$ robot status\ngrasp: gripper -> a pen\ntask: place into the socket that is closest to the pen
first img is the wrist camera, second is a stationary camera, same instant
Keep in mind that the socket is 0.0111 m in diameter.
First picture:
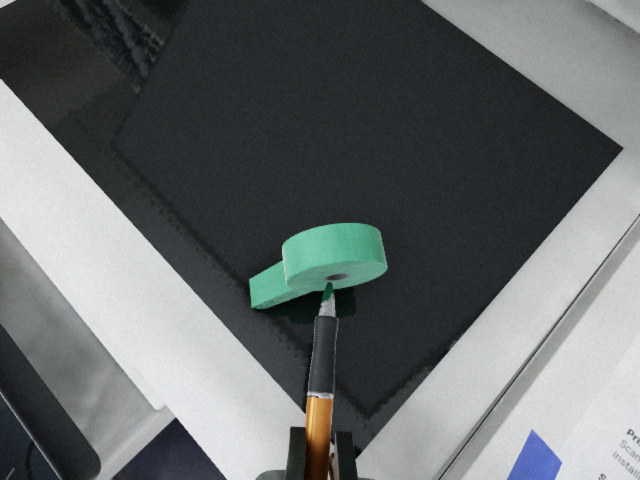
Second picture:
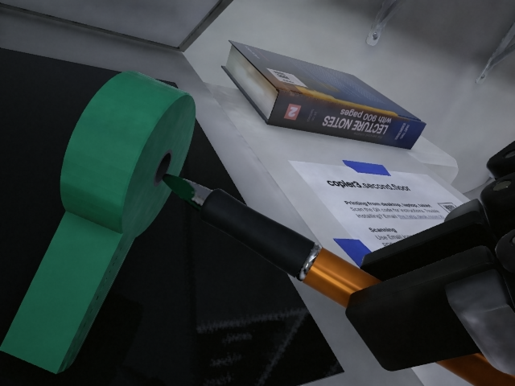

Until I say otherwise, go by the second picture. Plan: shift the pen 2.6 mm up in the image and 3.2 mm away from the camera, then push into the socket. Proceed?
No. Tilt the pen's tail end 7° up in the image and 11° away from the camera, pivoting on its leading end. Then make that move, and slide it straight in.
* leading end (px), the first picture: (329, 282)
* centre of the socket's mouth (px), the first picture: (336, 277)
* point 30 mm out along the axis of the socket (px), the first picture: (346, 335)
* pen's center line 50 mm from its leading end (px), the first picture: (321, 385)
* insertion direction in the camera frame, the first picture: [-0.14, -0.93, 0.35]
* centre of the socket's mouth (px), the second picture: (163, 168)
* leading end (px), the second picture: (164, 176)
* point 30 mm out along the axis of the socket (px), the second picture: (244, 202)
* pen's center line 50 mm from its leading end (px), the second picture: (296, 254)
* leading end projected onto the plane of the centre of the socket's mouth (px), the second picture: (157, 174)
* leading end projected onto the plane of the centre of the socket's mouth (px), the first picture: (329, 278)
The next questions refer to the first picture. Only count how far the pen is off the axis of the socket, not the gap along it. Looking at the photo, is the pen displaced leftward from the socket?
Yes
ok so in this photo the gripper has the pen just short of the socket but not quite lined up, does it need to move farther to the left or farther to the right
farther to the right
